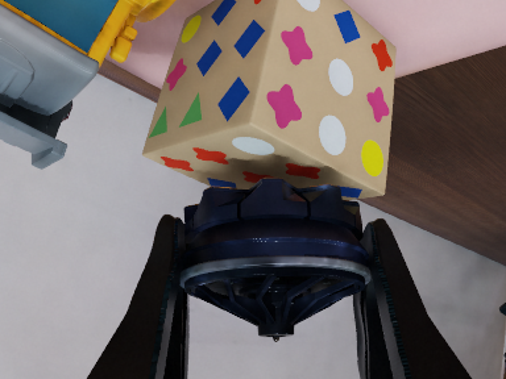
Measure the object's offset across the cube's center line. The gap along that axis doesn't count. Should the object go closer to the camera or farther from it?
Farther
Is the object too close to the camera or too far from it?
Too close
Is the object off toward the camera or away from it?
toward
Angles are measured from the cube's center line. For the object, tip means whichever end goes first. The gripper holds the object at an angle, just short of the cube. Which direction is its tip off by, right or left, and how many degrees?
Left, 11 degrees
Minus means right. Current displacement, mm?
-5.3 mm
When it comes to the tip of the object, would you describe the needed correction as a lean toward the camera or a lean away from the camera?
Toward
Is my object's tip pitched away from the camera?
Yes.
